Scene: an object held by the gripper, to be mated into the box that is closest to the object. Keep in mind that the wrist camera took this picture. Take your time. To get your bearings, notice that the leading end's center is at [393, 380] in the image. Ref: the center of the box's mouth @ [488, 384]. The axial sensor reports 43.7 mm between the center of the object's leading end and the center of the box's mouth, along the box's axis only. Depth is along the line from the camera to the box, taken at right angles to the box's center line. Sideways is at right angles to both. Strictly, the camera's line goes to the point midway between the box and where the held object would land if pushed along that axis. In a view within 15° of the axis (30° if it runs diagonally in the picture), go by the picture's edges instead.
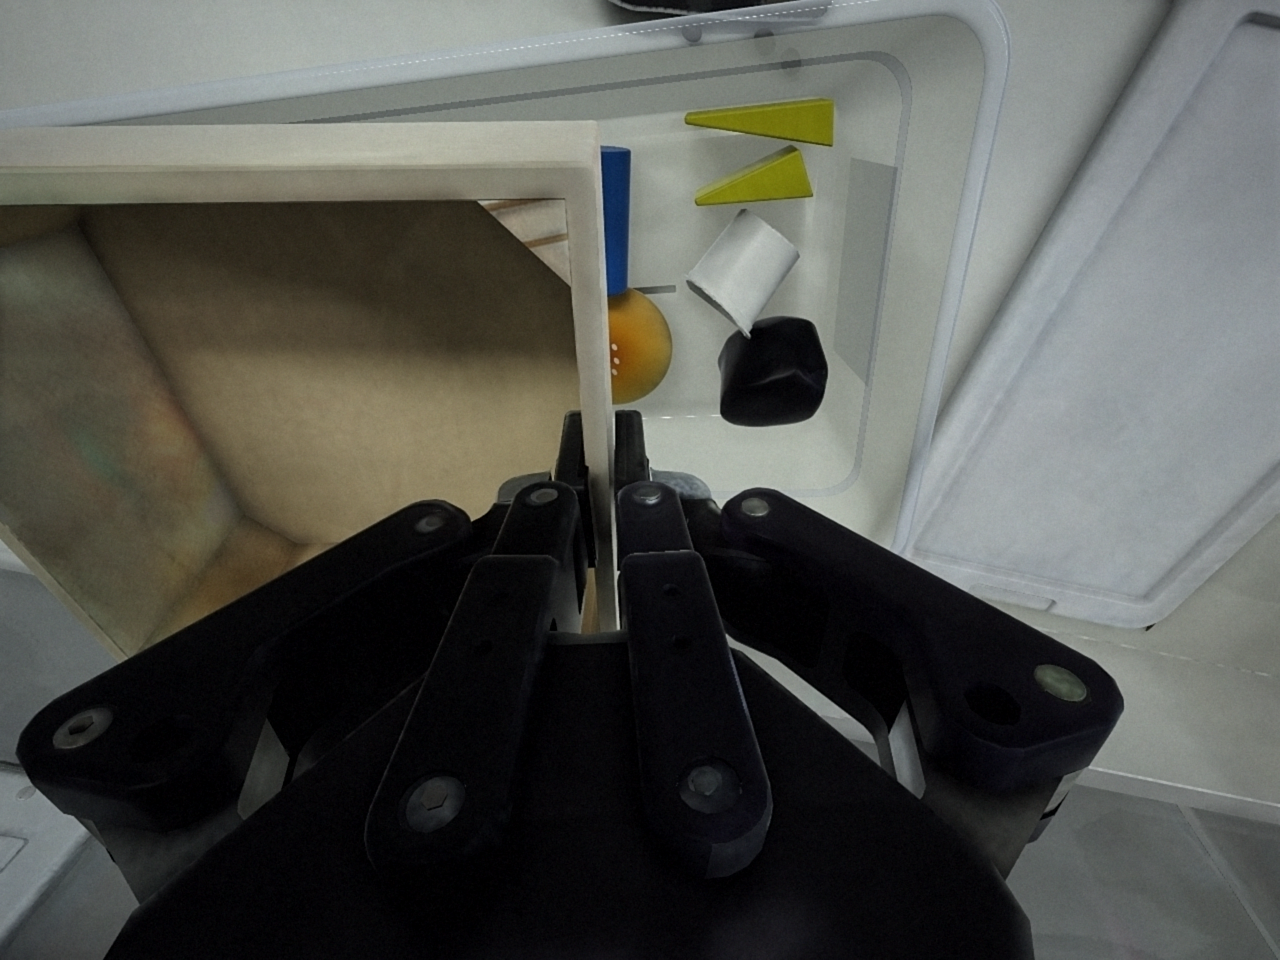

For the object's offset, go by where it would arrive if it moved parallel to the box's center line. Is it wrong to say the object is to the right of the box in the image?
Yes
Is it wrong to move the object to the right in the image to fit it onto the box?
No
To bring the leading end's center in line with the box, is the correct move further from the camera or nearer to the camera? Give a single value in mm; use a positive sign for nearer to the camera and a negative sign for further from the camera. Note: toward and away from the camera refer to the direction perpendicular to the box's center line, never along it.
-6.3
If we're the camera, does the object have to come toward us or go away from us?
away from us
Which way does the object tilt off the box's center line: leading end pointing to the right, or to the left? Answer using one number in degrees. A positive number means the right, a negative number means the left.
-8
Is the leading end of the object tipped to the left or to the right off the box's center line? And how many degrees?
left, 8°
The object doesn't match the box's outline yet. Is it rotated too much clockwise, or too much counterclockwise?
It's rotated too much clockwise.
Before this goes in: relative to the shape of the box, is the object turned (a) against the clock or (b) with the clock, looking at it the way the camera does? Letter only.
b
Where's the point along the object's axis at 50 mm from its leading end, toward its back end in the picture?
[329, 481]
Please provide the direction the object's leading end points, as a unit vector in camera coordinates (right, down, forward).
[-0.04, -0.61, 0.79]
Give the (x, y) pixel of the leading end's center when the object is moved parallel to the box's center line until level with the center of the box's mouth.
[448, 330]
